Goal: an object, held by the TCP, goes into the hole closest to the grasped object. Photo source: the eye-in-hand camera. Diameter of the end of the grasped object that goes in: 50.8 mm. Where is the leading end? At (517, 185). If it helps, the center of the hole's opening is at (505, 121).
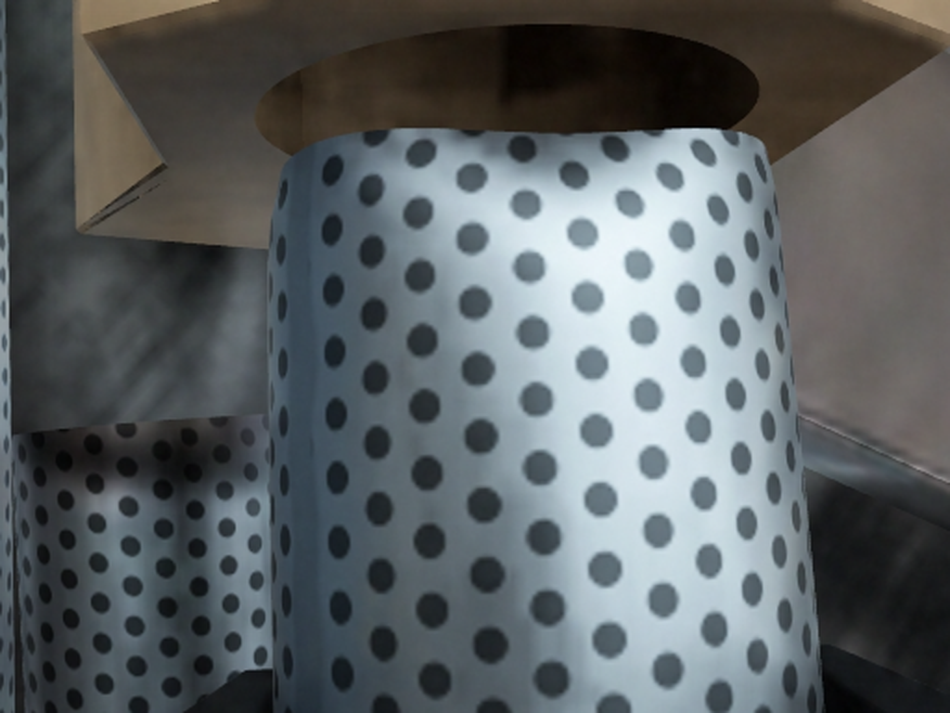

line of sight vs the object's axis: 75°

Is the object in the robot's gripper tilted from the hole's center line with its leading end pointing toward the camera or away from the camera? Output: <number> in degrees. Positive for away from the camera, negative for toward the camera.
2

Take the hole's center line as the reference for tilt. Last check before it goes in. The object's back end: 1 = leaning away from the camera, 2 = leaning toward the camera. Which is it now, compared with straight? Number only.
2
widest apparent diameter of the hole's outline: 505 px
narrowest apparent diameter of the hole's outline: 156 px
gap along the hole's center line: 8.7 mm

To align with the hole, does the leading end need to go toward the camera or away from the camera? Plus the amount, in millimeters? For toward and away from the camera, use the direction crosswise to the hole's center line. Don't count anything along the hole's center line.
away, 6.8 mm
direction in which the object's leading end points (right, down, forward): [-0.05, -0.99, 0.11]
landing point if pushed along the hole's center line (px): (513, 101)
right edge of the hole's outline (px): (753, 107)

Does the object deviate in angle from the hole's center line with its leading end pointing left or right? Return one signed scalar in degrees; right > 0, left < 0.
0
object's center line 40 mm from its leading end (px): (539, 588)
